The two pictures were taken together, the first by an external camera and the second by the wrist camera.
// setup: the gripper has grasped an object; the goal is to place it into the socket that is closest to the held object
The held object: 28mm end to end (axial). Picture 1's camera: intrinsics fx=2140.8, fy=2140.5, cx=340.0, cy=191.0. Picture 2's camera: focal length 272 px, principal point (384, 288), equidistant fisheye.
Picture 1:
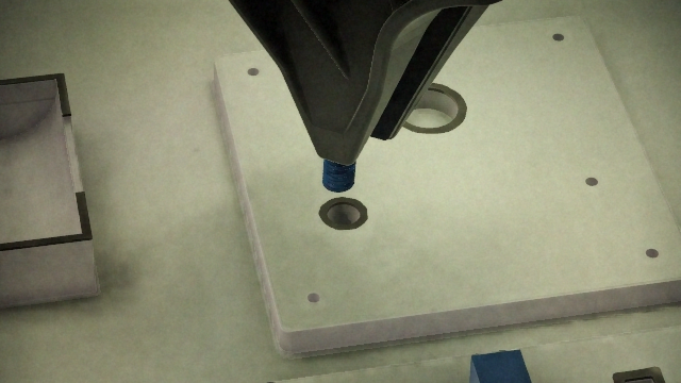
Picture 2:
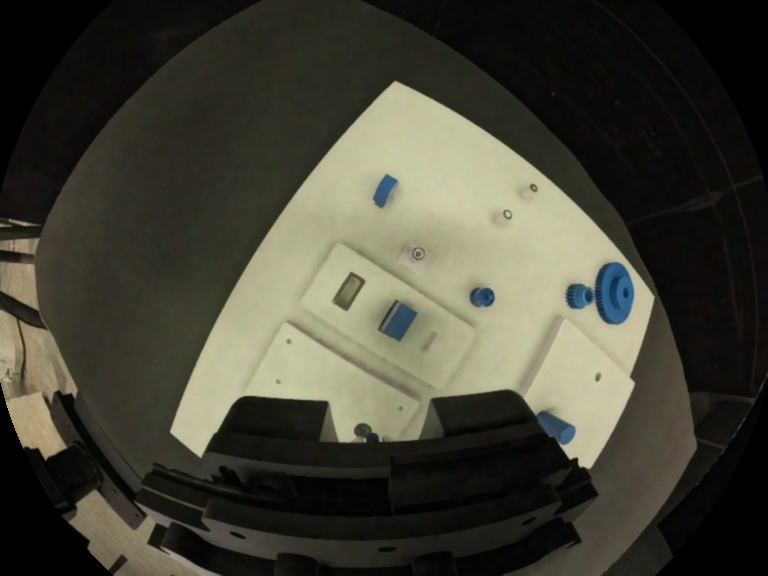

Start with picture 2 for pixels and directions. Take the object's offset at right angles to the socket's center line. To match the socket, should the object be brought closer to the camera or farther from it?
Farther
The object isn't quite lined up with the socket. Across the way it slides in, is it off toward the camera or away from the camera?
toward
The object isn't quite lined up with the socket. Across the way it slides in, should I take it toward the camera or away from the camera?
away
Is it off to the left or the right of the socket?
right
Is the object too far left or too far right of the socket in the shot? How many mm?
Right, 6.2 mm
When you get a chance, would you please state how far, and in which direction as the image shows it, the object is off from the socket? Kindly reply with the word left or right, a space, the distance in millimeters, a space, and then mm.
right 6.2 mm
